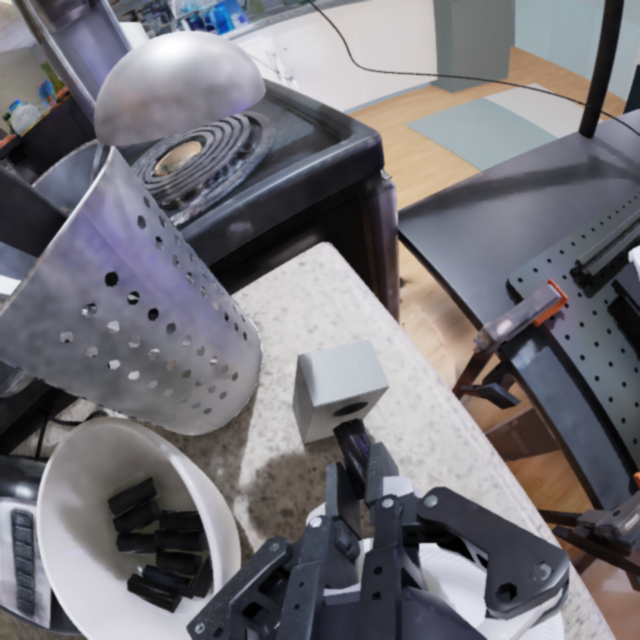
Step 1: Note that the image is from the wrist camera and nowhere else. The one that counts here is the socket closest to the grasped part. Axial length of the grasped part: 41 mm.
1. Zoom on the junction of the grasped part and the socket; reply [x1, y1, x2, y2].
[310, 390, 410, 490]
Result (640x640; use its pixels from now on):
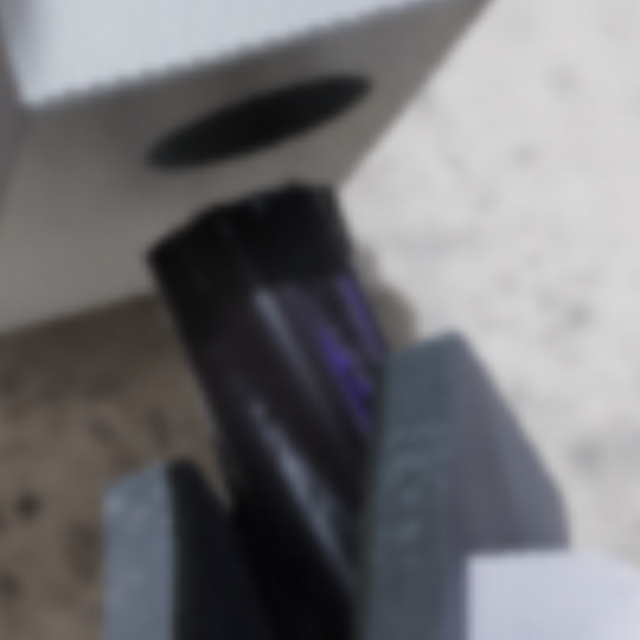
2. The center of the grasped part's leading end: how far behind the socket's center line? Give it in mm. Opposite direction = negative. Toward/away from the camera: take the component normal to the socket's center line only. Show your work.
Leading end at (237,214), socket at (258,124)
Gap along the axis ≈ 4.3 mm
Pushed straight in, it lands at (220,166)
Its miss has a component of 26.8 px away from the viewer
Scale that way ≈ 2.87 px/mm
Offset = 26.8 / 2.87 = 9.3 mm
Answer: 9.3
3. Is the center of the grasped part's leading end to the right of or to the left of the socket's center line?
Left
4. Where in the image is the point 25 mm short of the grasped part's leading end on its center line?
(337,499)
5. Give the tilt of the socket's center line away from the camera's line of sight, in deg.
76°
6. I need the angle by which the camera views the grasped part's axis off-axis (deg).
78°
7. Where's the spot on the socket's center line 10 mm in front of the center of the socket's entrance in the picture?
(301,241)
